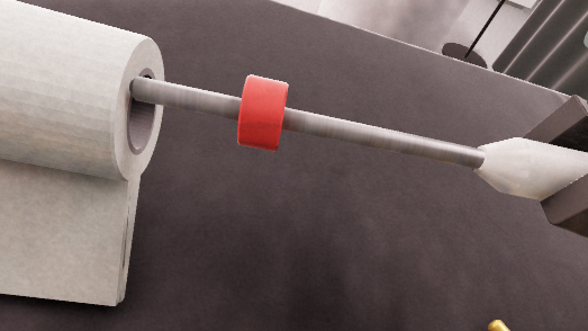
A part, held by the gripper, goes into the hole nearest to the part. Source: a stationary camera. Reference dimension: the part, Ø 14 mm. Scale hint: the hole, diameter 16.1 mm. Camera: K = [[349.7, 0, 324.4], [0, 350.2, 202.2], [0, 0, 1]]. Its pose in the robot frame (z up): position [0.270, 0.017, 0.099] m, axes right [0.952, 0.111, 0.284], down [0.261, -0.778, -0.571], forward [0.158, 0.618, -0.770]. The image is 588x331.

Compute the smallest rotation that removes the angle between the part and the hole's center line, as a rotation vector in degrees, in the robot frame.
[0, 3, 0]
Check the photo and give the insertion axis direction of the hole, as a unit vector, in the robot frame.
[-1.00, -0.09, 0.00]
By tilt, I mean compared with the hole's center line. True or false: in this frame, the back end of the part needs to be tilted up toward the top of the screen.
False
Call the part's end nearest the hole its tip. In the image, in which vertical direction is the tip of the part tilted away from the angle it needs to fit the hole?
Down
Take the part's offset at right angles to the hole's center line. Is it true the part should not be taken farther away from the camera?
No
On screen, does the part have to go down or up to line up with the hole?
Down
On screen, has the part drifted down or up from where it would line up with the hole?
Up
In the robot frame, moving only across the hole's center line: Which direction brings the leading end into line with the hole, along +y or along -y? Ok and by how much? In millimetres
+y, 4.0 mm
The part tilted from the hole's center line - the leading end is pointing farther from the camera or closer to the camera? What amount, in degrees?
Farther, 2°
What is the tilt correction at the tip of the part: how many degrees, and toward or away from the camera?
2° toward the camera
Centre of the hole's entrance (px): (143, 112)
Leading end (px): (132, 87)
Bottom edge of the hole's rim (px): (138, 148)
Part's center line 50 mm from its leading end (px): (379, 138)
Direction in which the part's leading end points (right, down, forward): [-0.97, -0.16, -0.17]
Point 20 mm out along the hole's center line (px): (235, 133)
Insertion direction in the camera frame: [-0.96, -0.19, -0.21]
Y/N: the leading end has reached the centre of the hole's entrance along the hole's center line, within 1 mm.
Yes
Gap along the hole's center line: 0.3 mm
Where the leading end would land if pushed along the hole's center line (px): (130, 86)
